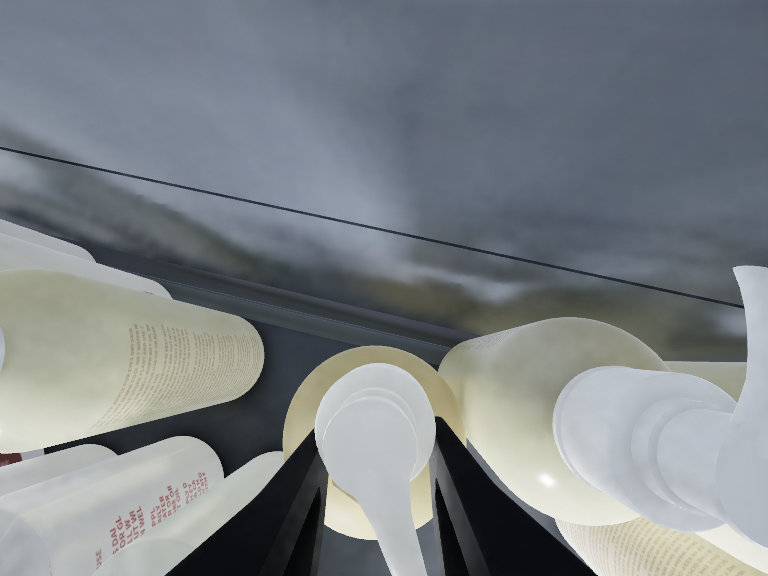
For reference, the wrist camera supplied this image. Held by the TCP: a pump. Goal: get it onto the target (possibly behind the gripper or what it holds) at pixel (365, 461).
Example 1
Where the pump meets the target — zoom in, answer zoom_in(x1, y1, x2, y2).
zoom_in(160, 230, 490, 560)
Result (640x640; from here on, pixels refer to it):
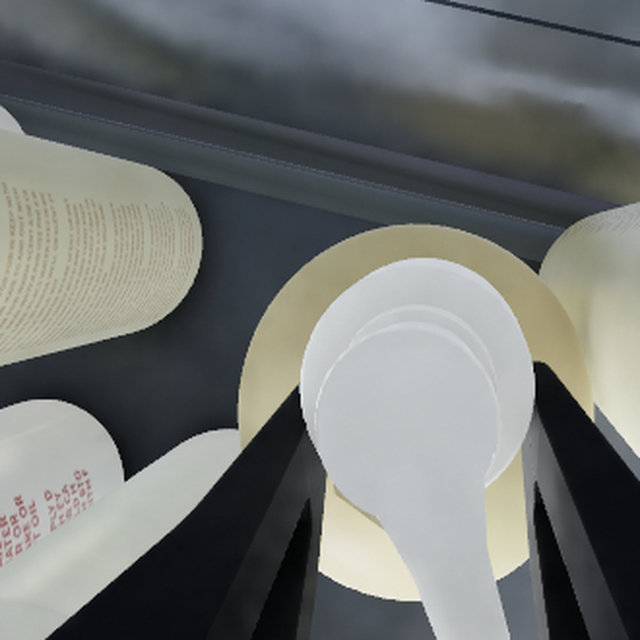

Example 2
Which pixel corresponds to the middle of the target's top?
(399, 448)

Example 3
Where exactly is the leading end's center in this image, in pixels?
(423, 360)

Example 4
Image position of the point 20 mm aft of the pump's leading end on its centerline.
(416, 385)

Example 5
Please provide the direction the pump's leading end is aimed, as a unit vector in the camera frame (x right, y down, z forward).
[0.03, 0.16, 0.99]

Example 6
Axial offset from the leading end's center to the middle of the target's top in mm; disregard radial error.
Hard to tell when looking along the axis: probably 8 to 22 mm. A side view would settle it.

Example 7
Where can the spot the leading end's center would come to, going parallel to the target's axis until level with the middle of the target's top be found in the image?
(427, 350)

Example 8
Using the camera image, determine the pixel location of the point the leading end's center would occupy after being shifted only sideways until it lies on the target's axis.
(392, 466)

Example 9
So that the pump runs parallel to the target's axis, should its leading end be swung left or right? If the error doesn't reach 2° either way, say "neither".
neither

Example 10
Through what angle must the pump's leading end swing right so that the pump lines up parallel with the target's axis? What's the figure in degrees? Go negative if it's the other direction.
1

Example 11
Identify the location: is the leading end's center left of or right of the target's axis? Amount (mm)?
Right, 4.5 mm

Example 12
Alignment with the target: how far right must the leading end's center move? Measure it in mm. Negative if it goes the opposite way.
-4.5

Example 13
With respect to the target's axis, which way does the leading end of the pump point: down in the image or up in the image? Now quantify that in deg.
Up, 1°

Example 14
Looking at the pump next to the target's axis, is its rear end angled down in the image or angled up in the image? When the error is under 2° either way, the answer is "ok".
ok

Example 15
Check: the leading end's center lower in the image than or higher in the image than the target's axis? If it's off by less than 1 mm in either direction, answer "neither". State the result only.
Higher

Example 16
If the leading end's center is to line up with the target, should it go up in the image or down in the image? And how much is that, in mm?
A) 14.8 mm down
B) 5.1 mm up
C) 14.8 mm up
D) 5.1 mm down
A
